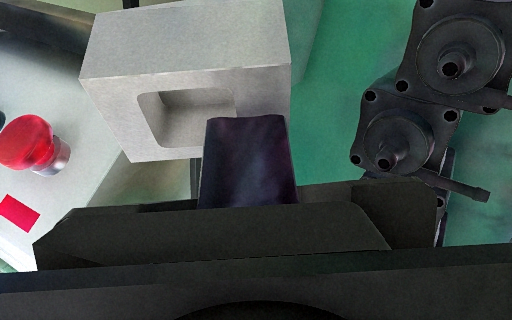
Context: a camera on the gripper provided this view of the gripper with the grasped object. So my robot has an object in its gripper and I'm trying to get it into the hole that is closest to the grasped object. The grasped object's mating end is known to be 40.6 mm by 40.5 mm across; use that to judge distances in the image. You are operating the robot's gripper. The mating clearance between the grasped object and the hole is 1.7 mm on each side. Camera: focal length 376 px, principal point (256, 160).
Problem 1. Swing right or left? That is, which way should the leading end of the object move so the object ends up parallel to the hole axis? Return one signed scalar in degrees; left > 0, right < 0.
1
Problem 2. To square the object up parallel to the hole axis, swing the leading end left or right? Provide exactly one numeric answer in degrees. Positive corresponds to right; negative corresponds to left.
-1
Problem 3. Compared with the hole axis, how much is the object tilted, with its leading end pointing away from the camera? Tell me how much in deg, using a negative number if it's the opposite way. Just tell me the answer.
-2
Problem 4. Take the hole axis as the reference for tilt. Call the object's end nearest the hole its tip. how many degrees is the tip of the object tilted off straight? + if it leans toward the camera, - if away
+2°
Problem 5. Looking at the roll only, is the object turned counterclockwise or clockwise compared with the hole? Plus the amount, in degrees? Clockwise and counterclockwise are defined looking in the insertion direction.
clockwise, 1°
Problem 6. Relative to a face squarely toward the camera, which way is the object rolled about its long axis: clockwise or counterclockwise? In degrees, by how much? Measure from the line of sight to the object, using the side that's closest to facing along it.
counterclockwise, 2°
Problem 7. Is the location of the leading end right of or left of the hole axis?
right
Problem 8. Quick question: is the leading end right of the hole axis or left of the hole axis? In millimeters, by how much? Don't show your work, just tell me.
right, 27.2 mm
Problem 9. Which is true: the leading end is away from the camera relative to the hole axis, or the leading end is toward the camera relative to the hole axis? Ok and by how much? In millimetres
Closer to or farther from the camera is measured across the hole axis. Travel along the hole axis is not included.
away, 5.6 mm
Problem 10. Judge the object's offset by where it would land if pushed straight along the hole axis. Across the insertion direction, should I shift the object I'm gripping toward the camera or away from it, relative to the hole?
I should shift it toward the camera.
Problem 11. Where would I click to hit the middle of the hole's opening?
(192, 120)
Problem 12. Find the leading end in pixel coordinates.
(247, 137)
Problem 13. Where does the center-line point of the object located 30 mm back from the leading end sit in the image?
(249, 192)
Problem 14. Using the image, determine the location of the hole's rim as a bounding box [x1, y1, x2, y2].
[133, 85, 240, 149]
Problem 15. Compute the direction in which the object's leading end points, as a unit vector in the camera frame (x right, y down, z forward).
[-0.04, -0.86, 0.50]
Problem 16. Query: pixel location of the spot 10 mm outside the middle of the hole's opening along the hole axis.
(191, 137)
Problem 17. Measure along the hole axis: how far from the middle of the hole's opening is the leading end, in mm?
6.2 mm
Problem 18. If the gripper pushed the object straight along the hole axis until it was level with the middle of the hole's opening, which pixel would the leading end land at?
(247, 127)
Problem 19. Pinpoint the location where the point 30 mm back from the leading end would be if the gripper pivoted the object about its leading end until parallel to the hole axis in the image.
(250, 190)
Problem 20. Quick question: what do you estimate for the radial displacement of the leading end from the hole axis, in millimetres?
27.7 mm
